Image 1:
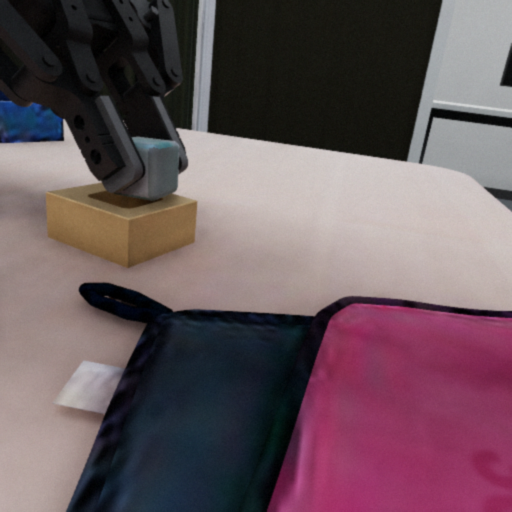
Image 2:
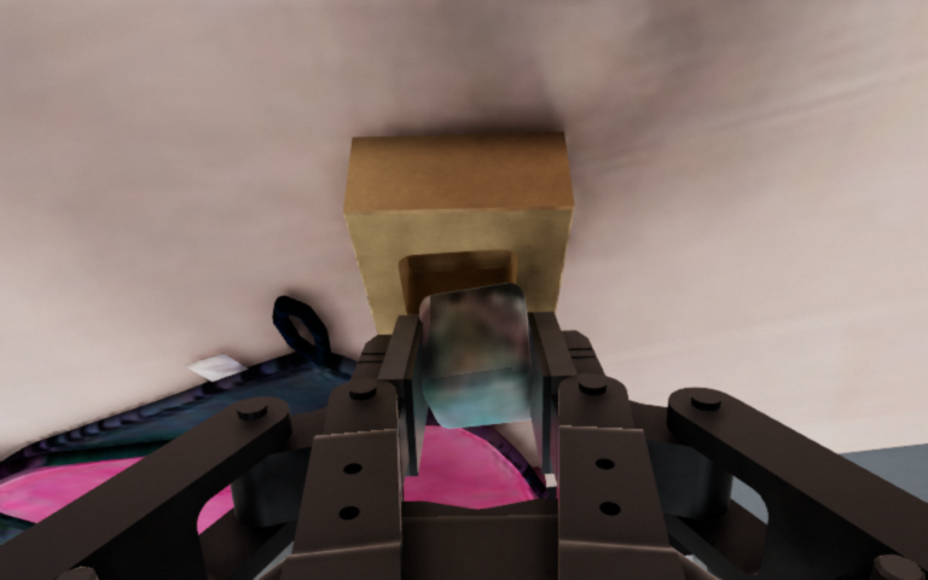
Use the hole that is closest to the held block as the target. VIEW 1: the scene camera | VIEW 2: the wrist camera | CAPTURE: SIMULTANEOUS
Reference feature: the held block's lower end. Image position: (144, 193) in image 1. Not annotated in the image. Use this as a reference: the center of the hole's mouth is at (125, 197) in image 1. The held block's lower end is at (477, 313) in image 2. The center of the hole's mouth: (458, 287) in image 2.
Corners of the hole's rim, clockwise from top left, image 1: (81, 194), (124, 186), (168, 199), (127, 209)
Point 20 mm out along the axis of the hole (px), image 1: (126, 156)
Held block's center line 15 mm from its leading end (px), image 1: (144, 162)
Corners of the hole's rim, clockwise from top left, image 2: (394, 251), (518, 248), (513, 317), (407, 319)
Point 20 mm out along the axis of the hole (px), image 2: (459, 359)
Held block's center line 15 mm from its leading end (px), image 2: (478, 365)
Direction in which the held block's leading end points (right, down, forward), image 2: [-0.01, -0.80, 0.60]
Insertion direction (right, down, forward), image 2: [-0.01, -0.83, 0.55]
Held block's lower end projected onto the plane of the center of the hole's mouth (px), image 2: (477, 304)
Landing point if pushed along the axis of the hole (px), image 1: (144, 199)

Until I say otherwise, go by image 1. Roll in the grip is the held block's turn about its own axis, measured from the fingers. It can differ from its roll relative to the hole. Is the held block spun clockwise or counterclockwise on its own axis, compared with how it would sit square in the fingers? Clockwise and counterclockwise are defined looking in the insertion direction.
Counterclockwise

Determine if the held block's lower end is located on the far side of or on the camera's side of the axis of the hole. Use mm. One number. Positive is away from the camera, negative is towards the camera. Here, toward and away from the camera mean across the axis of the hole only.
-2.2

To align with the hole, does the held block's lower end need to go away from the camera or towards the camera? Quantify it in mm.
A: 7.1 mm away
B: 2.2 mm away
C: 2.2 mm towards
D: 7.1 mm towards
B

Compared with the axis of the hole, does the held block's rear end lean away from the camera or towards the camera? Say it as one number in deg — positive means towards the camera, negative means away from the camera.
-2

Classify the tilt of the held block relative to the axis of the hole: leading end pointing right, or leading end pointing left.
Right

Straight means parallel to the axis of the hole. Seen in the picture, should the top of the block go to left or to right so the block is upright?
right

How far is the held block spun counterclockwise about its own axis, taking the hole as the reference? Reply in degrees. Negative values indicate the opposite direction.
9

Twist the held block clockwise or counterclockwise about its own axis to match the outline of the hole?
Clockwise
